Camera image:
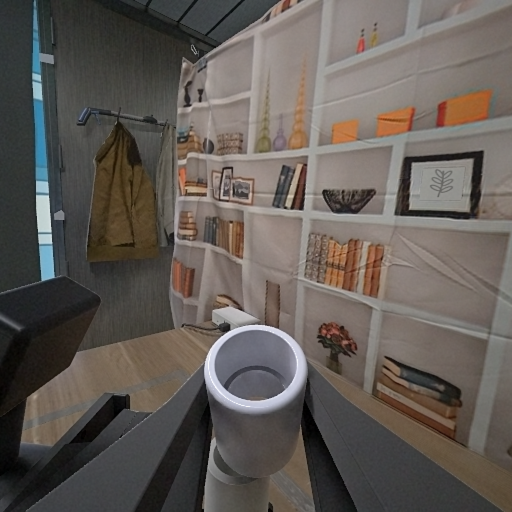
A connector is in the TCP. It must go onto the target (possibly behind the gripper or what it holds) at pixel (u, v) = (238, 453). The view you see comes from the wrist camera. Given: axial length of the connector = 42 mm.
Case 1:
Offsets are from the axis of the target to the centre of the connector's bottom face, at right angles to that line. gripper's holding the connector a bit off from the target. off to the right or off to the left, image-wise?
to the right

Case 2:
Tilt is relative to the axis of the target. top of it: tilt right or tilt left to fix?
right

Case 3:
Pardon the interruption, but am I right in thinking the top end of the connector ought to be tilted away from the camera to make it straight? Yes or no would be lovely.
Yes

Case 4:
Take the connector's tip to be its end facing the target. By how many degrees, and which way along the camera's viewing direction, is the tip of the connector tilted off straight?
23° away from the camera

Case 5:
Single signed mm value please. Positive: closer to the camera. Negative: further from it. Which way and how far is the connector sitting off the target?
-3.0

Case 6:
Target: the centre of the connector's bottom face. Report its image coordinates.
(256, 428)

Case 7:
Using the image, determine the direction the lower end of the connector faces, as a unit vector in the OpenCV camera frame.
[0.01, 0.85, 0.53]

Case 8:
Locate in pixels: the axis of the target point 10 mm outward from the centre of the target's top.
(239, 430)

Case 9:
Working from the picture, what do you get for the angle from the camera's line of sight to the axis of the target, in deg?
46°

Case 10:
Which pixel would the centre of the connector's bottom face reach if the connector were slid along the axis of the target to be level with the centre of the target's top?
(256, 447)

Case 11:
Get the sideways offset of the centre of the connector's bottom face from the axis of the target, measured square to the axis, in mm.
7.5 mm
